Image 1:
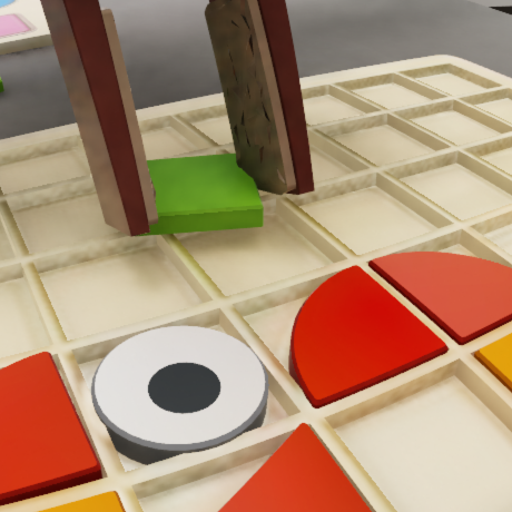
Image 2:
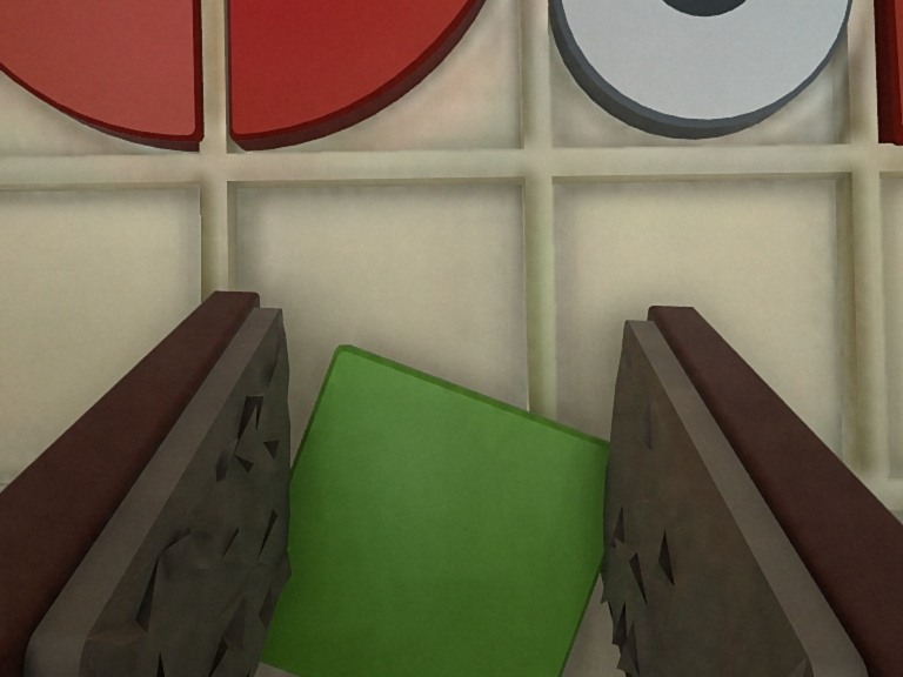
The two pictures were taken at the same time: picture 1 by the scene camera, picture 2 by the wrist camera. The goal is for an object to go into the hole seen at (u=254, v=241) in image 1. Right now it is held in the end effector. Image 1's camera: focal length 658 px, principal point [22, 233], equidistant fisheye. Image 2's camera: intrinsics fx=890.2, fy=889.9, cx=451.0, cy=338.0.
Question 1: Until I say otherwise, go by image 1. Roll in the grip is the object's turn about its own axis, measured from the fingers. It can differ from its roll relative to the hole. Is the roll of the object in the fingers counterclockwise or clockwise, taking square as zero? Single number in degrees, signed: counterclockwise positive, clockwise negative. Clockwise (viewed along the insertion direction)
-19

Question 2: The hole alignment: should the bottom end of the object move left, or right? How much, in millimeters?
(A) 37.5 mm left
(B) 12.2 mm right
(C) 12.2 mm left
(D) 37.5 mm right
B

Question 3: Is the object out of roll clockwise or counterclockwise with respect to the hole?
clockwise

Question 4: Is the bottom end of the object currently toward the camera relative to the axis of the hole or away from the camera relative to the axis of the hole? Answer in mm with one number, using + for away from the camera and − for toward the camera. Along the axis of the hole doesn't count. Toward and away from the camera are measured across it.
13.8

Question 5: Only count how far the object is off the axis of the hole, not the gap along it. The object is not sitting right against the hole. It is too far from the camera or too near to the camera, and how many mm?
Too far from the camera, by 13.8 mm.

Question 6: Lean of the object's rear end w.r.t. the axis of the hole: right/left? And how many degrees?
left, 1°

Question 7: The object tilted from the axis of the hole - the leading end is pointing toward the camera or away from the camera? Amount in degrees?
0°
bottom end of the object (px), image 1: [194, 200]
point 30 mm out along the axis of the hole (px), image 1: [254, 93]
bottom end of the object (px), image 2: [434, 541]
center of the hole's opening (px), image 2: [377, 331]
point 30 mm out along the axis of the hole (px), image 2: [322, 312]
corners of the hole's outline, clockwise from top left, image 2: [225, 180], [526, 174], [531, 485], [228, 489]
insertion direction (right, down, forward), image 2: [0.02, 0.03, 1.00]
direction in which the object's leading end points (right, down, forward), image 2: [0.00, 0.01, 1.00]
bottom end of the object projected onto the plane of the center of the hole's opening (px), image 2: [435, 537]
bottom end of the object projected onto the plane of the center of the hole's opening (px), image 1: [194, 207]
